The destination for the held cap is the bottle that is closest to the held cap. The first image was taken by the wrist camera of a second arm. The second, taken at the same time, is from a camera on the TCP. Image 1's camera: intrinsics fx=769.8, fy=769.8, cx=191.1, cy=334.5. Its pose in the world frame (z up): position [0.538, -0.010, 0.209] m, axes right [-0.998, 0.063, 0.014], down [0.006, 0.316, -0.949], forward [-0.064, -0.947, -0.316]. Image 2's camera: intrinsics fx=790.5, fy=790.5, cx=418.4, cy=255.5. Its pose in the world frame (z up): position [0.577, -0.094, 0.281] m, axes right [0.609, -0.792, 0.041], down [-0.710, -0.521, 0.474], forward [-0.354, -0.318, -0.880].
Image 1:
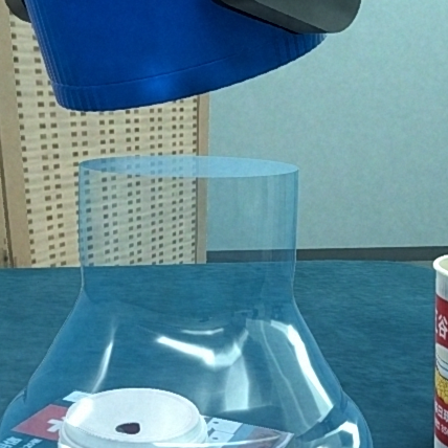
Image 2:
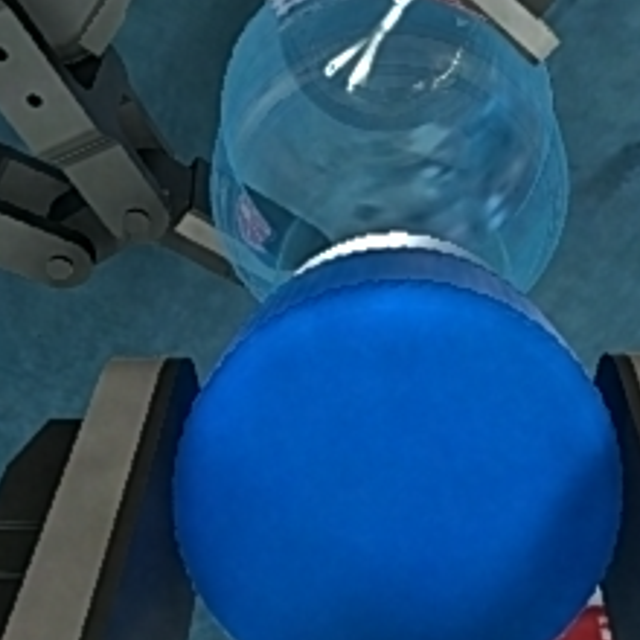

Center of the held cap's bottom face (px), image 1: [189, 63]
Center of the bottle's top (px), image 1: [189, 163]
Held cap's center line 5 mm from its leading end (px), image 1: [181, 28]
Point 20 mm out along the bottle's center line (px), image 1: [190, 23]
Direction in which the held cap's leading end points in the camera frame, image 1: [0.24, 0.83, 0.50]
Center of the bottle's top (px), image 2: [396, 350]
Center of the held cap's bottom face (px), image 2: [396, 423]
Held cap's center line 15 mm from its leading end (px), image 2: [399, 482]
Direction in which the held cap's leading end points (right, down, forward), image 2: [-0.05, -0.16, 0.99]
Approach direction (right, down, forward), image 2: [-0.04, -0.47, 0.88]
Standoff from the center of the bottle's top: 14 mm
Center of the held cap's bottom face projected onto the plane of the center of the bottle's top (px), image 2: [395, 348]
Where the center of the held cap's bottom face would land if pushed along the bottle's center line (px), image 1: [188, 164]
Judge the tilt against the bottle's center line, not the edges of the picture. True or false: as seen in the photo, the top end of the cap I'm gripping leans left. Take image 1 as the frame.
True
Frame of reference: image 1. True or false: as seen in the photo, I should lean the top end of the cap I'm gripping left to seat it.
False
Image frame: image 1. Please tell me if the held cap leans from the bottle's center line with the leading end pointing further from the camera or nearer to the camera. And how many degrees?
Further, 12.5°
